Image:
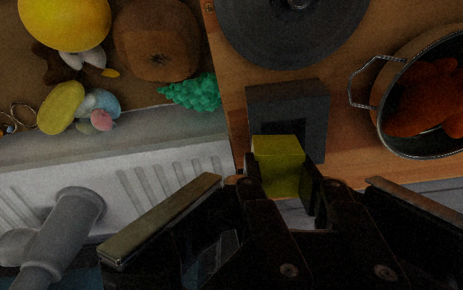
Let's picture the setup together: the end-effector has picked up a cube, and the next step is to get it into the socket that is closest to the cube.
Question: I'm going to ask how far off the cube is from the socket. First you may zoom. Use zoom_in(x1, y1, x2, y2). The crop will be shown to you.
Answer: zoom_in(220, 90, 340, 210)
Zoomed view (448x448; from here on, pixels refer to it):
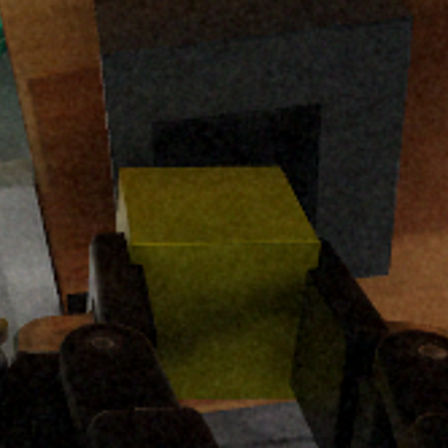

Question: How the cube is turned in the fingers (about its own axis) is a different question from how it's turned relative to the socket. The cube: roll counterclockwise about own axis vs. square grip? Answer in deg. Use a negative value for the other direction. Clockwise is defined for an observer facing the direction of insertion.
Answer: +2

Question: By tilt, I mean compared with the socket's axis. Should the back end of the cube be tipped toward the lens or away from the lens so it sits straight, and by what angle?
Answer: Away from the lens, 9°

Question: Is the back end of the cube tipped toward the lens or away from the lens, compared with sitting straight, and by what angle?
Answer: Toward the lens, 9°

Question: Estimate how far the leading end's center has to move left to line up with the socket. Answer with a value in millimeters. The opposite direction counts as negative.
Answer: -10.3

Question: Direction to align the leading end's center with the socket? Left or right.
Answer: right

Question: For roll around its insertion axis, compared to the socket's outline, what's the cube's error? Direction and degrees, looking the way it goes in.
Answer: Clockwise 7°

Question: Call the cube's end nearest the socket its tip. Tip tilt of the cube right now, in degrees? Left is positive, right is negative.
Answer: +2°

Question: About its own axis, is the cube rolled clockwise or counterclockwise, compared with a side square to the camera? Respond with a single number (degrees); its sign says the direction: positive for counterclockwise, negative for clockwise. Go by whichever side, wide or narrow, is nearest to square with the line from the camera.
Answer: -18

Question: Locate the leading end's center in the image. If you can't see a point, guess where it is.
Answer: [194, 239]

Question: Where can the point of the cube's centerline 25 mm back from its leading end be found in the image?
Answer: [216, 313]

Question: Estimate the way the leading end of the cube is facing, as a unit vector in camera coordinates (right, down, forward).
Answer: [0.00, -0.45, 0.89]

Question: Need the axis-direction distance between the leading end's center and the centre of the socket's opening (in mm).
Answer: 14.3 mm

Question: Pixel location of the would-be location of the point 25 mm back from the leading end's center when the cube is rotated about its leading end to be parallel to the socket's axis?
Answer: [215, 332]

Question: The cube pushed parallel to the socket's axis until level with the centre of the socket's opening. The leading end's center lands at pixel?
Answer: [184, 195]
